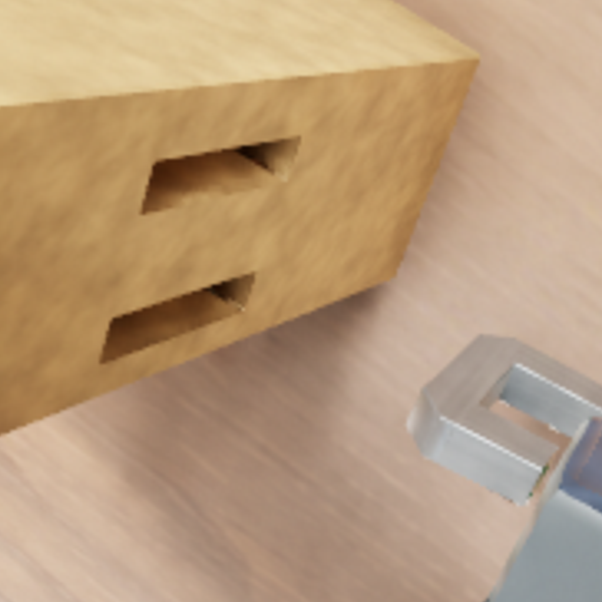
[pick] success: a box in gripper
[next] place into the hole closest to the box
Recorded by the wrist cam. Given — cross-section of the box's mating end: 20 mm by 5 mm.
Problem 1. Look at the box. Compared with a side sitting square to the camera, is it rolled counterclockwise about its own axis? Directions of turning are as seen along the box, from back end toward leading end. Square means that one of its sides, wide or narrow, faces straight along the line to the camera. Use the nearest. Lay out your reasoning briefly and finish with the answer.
Across its leading end, its midline runs from (434, 396) to (452, 357)
Square to the camera, that would run from (430, 399) to (456, 355)
So it's rolled about 32° counterclockwise
Answer: yes
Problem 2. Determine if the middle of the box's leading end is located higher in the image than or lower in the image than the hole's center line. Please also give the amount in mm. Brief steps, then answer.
Leading end at (443, 377), hole at (227, 172)
Gap along the axis ≈ 29.3 mm
Pushed straight in, it lands at (192, 222)
Its miss has a component of 61.4 px down in the image
Scale that way ≈ 10.17 px/mm
Offset = 61.4 / 10.17 = 6.0 mm
Answer: 6.0 mm lower
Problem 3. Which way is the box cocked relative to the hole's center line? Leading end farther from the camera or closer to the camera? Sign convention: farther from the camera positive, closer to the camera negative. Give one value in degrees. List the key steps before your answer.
If it were straight, the box would be seen about 73° from end-on
It's seen about 81° from end-on
Its back end leans 81 - 73 = 8° farther from the camera, so its leading end points closer to the camera
Answer: -8
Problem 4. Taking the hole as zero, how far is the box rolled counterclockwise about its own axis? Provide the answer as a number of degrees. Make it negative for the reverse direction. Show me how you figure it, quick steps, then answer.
Across its leading end, its midline runs from (434, 396) to (452, 357)
Matched to the hole, that would run from (434, 397) to (452, 357)
So it's rolled about 0°
Answer: 0
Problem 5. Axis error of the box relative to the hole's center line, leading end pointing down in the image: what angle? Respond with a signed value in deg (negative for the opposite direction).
4
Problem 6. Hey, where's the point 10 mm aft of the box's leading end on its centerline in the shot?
(534, 425)
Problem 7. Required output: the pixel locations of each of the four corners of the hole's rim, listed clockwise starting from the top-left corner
(153, 161), (302, 135), (287, 181), (139, 215)
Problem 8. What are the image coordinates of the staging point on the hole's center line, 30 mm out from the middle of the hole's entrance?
(483, 330)
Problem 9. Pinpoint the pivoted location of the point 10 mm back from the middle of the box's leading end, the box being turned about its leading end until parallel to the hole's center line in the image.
(529, 430)
